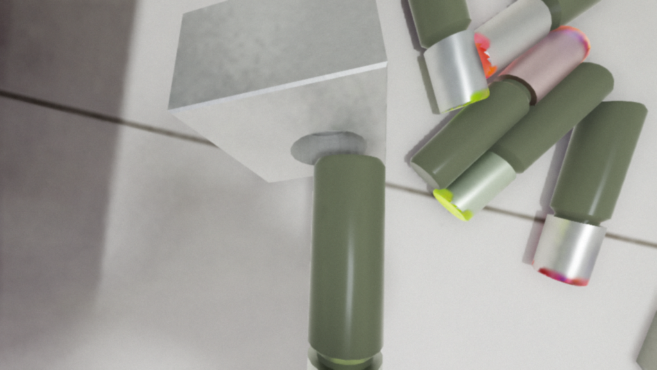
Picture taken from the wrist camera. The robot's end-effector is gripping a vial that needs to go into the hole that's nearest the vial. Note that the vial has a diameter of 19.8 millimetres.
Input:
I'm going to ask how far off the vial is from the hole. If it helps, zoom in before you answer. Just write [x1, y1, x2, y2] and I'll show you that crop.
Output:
[160, 10, 520, 370]
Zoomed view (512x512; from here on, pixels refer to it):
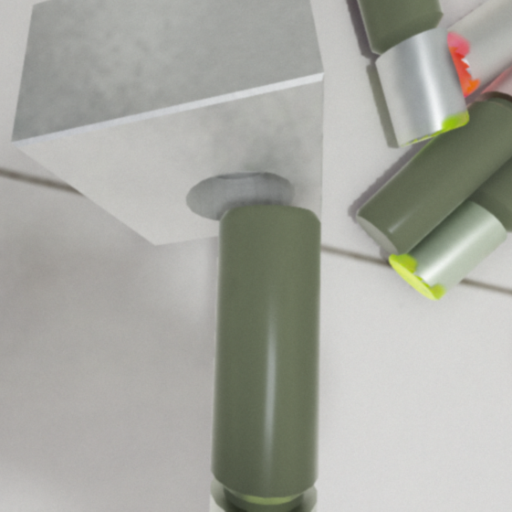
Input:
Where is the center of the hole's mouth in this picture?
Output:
(240, 199)
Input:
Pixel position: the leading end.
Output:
(269, 214)
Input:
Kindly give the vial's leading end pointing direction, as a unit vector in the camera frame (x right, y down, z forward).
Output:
[0.03, -1.00, 0.09]
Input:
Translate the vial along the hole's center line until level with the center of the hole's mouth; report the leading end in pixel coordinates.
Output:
(267, 198)
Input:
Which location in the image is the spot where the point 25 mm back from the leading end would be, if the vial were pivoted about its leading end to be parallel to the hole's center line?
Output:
(284, 345)
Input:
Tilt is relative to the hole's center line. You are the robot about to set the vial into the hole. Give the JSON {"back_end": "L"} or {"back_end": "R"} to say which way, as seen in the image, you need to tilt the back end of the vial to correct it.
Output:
{"back_end": "R"}
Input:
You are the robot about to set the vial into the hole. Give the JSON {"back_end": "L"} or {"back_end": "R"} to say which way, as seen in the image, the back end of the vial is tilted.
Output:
{"back_end": "L"}
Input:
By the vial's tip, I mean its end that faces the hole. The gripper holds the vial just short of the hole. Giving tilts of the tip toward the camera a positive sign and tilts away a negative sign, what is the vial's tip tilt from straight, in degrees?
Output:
+13°
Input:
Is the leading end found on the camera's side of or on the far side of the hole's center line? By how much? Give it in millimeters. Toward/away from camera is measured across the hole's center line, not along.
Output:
0.6 mm to the far side
